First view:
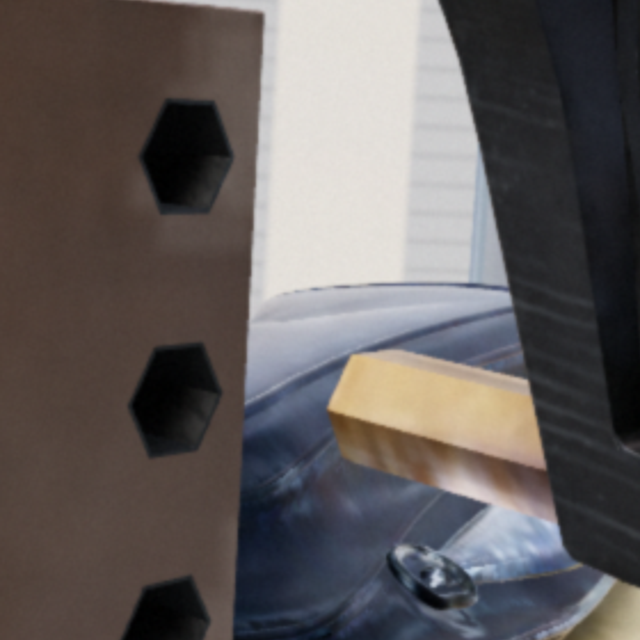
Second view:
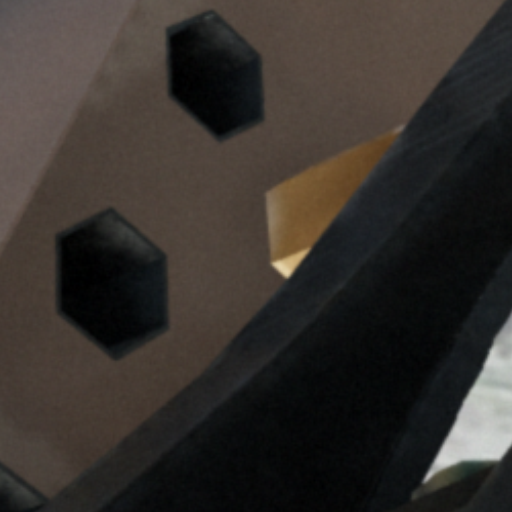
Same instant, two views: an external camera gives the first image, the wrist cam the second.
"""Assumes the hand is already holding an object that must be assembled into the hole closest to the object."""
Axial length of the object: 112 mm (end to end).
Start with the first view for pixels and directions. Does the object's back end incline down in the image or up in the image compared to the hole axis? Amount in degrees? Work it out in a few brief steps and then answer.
Leading end at (359, 401)
10 mm back along its center line: (446, 424)
If it were straight, that would be at (447, 420)
The difference has a component of 3.9 px down in the image
At about 11.54 px/mm, that's 3.9 / 11.54 = 0.3 mm
Its back end leans asin(0.3 / 10) = 2° that way, so its leading end points up in the image
Final answer: Down, 2°
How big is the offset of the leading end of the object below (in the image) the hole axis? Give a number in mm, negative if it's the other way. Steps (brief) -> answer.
Leading end at (359, 401), hole at (176, 399)
Gap along the axis ≈ 24.5 mm
Pushed straight in, it lands at (175, 361)
Its miss has a component of 37.5 px up in the image
Scale that way ≈ 9.94 px/mm
Offset = 37.5 / 9.94 = 3.8 mm
Final answer: -3.8
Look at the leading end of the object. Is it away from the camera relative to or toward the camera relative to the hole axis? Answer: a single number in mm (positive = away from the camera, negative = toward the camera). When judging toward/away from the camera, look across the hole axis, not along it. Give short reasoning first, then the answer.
The first view: leading end at (359, 401), hole at (176, 399)
The second view: leading end at (306, 241), hole at (113, 282)
Let g be the gap along the axis, d the offset away from the first view's camera, and s the offset downward in the first view
s ≈ -3.8 mm
In the first view it looks 16.2 mm out along the axis: 0.7 g + 0.71 d + 0.01 s = 16.2
In the second view it looks 2.6 mm across the axis (down is positive): -0.94 d - 0.35 s = 2.6
Solving: g = 24.6 mm, d = -1.4 mm
Final answer: -1.4
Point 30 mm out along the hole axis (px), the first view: (406, 455)
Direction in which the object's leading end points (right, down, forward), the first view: [-0.73, -0.16, 0.66]
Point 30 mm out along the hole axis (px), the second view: (371, 177)
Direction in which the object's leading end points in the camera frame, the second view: [-0.77, 0.37, 0.52]
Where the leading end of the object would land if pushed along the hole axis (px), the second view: (97, 324)
